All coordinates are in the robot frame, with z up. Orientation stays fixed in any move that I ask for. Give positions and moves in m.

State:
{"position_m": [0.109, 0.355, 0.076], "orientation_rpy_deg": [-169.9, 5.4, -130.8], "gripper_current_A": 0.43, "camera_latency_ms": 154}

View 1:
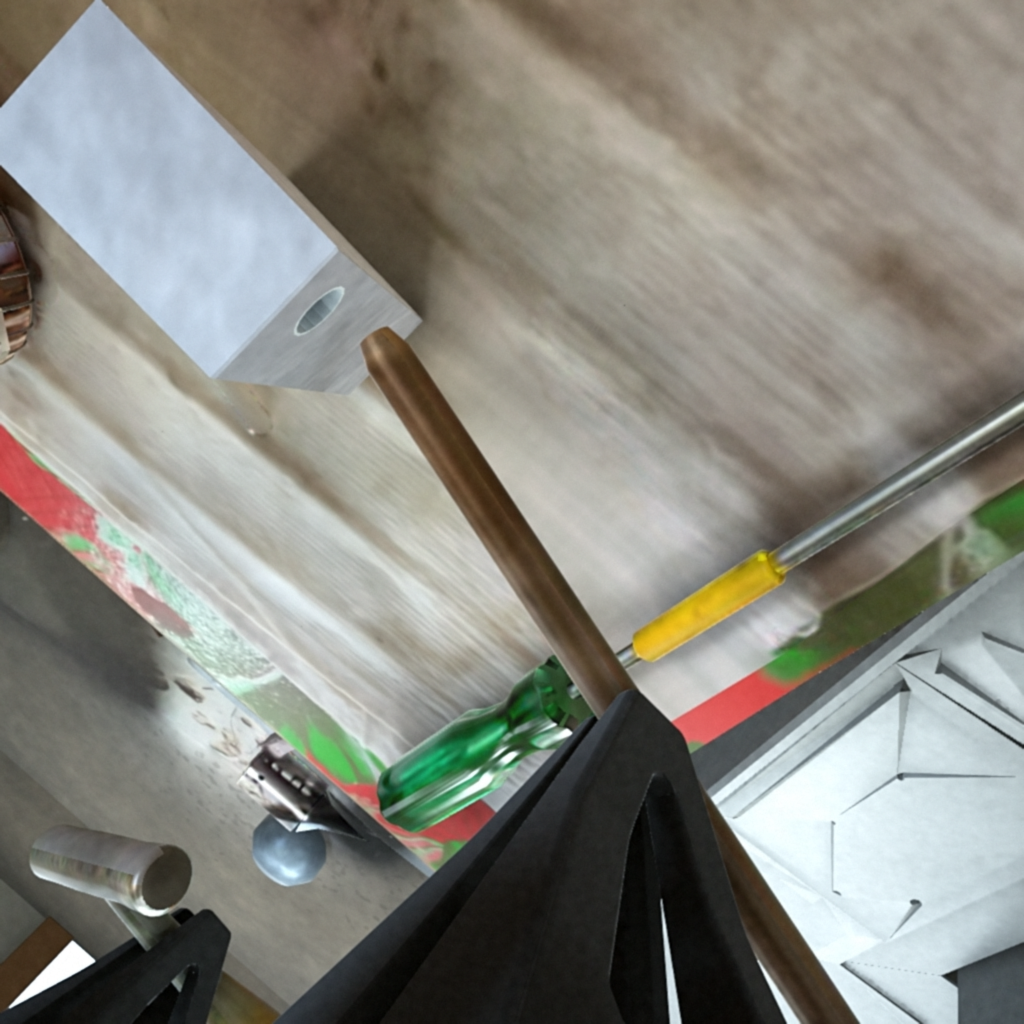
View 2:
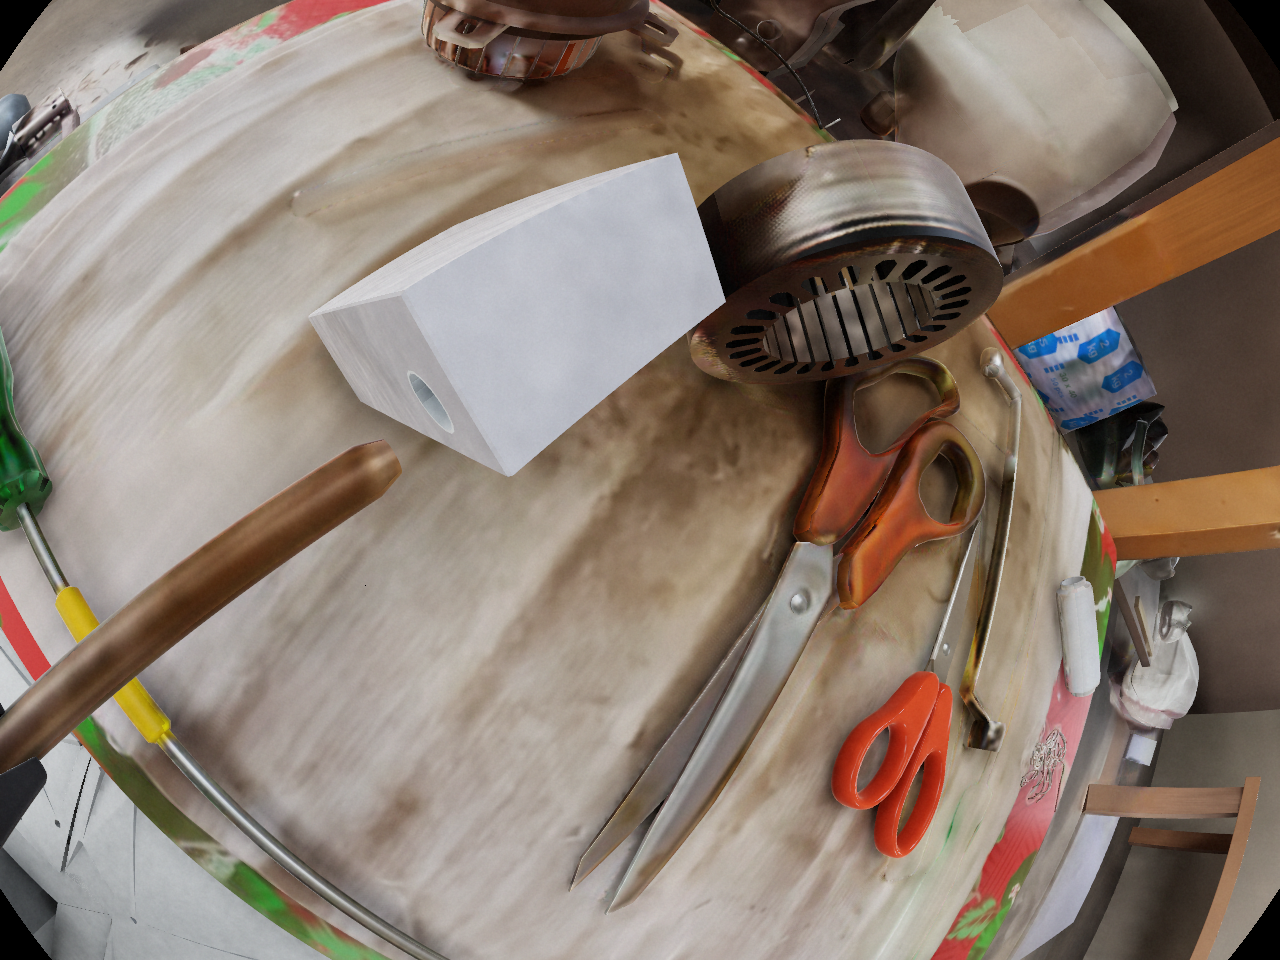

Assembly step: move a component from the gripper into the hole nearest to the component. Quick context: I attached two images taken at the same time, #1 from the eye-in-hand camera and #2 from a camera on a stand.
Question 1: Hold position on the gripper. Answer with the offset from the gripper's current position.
[0.000, 0.000, 0.000]
